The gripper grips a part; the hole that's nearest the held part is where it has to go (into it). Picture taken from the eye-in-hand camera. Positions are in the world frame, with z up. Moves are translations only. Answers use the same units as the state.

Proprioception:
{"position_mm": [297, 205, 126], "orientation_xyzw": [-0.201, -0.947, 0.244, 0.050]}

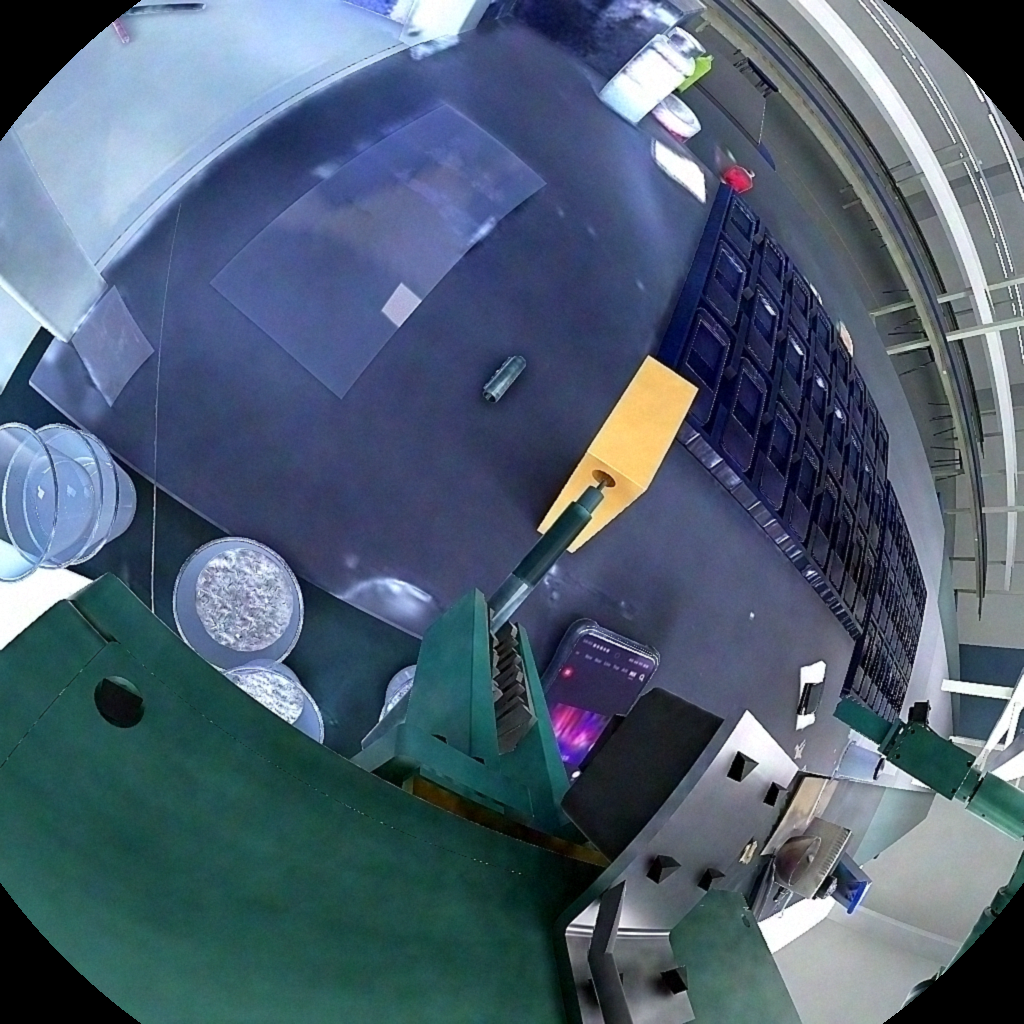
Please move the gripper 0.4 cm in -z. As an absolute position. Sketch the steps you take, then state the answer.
Now at [297, 205, 126]
Move by [0, 0, -4]
x: 297 + 0 = 297
y: 205 + 0 = 205
z: 126 - 4 = 122
Answer: [297, 205, 122]
